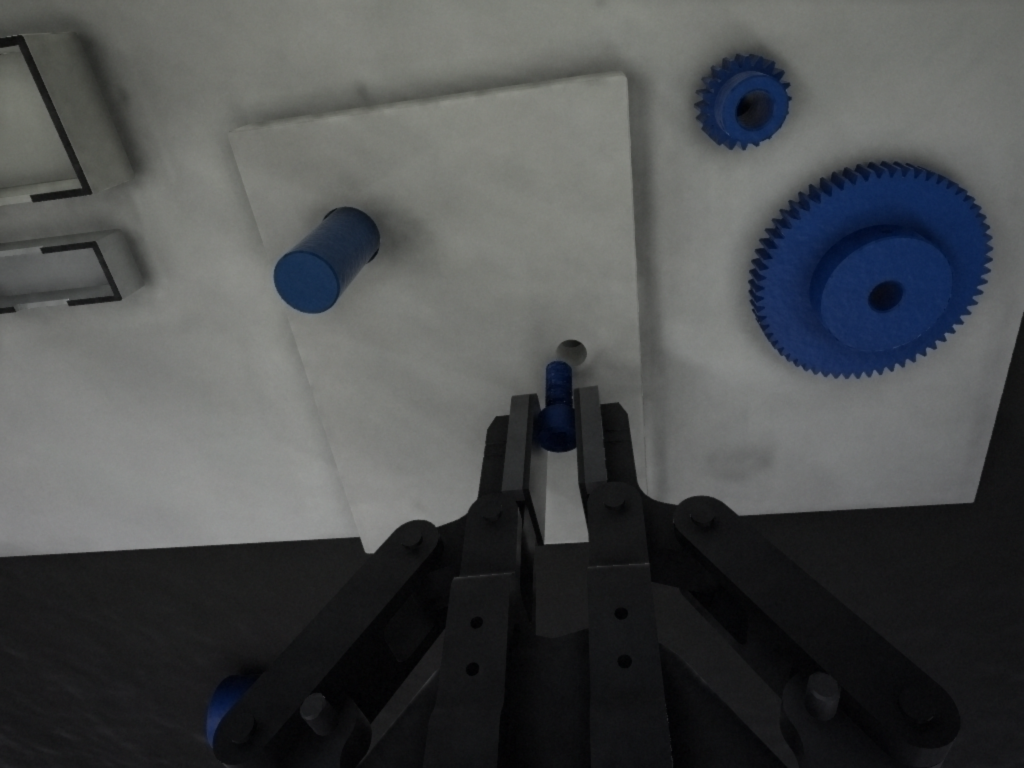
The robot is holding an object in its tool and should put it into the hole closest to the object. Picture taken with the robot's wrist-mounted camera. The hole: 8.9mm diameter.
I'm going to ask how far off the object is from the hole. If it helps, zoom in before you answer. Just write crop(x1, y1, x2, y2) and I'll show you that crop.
crop(480, 310, 610, 440)
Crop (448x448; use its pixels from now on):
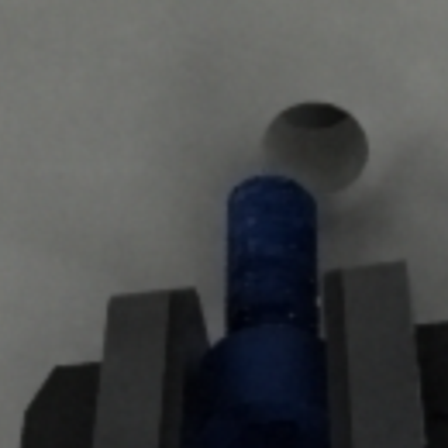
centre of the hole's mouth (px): (314, 151)
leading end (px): (271, 203)
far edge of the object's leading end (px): (271, 234)
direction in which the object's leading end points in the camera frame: [0.04, -0.74, 0.67]
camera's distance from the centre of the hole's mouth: 19.7 cm
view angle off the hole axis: 27.1°
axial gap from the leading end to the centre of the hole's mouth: 2.3 mm
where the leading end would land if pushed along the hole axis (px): (271, 191)
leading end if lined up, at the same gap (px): (314, 163)

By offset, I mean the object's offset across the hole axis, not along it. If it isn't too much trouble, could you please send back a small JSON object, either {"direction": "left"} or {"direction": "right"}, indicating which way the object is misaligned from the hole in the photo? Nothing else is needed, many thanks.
{"direction": "left"}

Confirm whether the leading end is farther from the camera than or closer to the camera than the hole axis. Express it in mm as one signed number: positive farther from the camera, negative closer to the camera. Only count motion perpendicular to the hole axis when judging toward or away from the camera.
3.9

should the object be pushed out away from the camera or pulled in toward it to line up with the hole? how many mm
pulled in toward the camera, 3.9 mm

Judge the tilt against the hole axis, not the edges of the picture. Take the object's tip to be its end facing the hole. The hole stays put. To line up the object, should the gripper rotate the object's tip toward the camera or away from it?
Rotate the tip 18.2° away from the camera.

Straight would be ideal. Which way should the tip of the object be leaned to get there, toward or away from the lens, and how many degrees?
Away from the lens, 18.2°
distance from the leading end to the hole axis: 5.4 mm
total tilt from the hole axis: 18.2°
